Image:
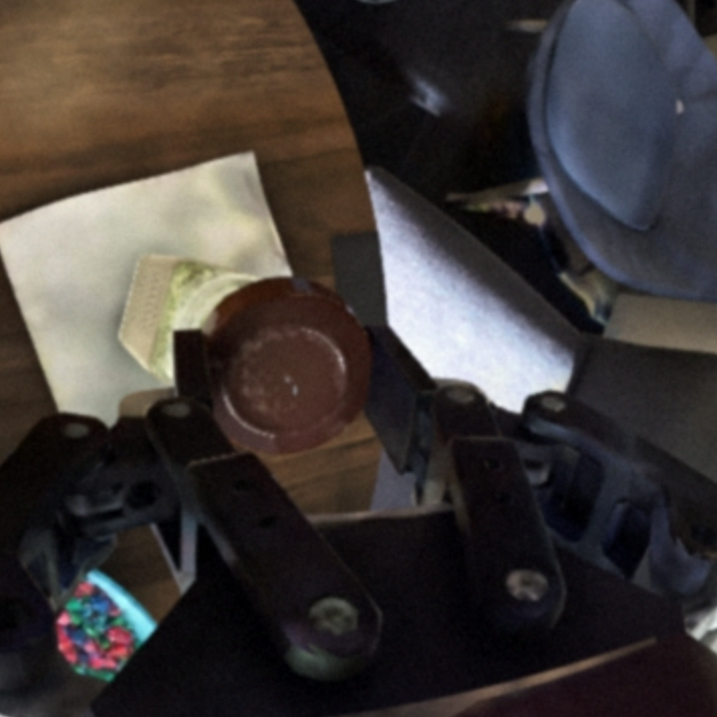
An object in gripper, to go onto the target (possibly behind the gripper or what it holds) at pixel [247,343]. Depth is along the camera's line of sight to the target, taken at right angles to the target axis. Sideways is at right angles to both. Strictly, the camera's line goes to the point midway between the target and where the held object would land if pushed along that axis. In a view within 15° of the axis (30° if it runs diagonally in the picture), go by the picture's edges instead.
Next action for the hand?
Tilt the object's back end 19° toward the top of the picture and 4° to the far side, pivoting on its leading end. Then push it straight on.
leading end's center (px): (280, 358)
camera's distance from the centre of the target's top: 19.7 cm
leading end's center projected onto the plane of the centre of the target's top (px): (248, 343)
